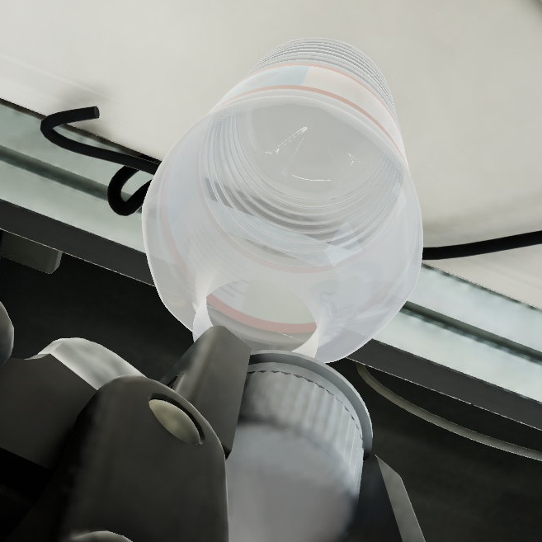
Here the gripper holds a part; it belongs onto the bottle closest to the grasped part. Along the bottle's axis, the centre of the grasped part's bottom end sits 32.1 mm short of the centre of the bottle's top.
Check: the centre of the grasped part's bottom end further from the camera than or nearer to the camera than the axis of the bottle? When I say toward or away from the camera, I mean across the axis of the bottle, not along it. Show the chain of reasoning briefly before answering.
Leading end at (281, 428), bottle at (263, 305)
Gap along the axis ≈ 32.1 mm
Pushed straight on, it lands at (298, 326)
Its miss has a component of 12.9 px further from the camera
Scale that way ≈ 4.55 px/mm
Offset = 12.9 / 4.55 = 2.8 mm
Answer: further
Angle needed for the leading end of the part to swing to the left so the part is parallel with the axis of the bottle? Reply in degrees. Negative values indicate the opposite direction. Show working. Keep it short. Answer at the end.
Leading end at (281, 428)
10 mm back along its center line: (268, 469)
If it were straight, that would be at (274, 472)
The difference has a component of 6.2 px to the left
At about 7.2 px/mm, that's 6.2 / 7.2 = 0.9 mm
Its back end leans asin(0.9 / 10) = 5° that way, so its leading end points to the right
Answer: 5
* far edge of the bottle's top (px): (253, 357)
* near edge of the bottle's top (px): (275, 249)
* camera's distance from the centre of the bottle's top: 13.0 cm
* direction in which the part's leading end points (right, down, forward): [0.17, -0.42, 0.89]
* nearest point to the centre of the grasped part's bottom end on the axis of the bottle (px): (236, 402)
